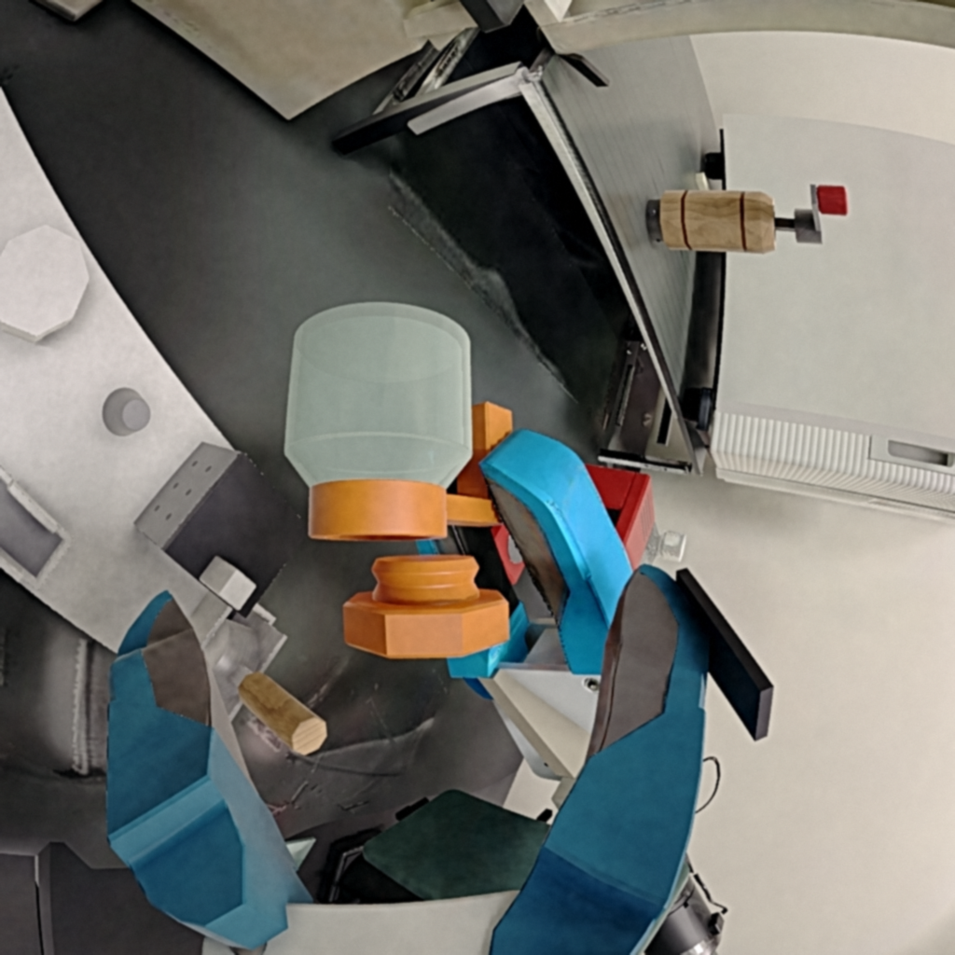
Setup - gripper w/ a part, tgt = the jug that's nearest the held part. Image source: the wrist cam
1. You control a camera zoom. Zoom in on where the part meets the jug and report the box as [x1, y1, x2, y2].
[170, 420, 560, 810]
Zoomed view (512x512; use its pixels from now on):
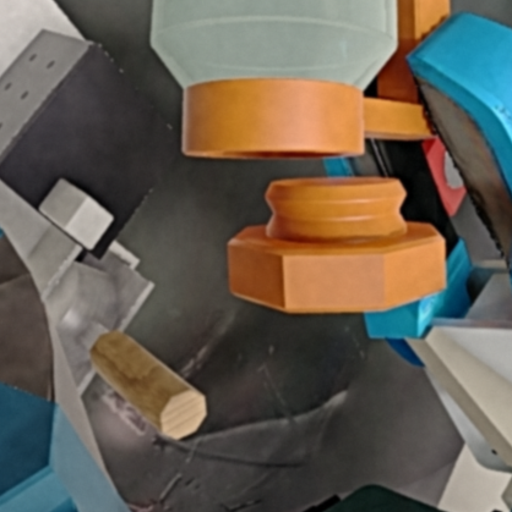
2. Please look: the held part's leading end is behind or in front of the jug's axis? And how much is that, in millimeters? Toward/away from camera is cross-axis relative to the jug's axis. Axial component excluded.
Can't tell exactly from this view: probably between 19.0 mm in front and 1.0 mm in front. I'd look again from closer, or from another side.
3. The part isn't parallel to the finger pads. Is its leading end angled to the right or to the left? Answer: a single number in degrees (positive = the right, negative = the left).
2
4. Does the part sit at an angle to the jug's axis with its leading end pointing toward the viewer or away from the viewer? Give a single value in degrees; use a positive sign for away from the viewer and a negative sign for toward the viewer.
-4
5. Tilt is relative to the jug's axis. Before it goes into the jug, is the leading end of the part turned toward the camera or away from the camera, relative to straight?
toward
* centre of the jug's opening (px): x=273, y=154
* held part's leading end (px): x=335, y=181
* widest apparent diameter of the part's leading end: 134 px
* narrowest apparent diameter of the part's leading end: 9 px
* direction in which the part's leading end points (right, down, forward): [-0.03, -0.99, 0.10]
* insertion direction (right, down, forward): [-0.02, -0.99, 0.17]
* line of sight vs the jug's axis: 87 degrees
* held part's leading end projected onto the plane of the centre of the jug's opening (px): x=334, y=153
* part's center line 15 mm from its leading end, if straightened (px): x=336, y=250
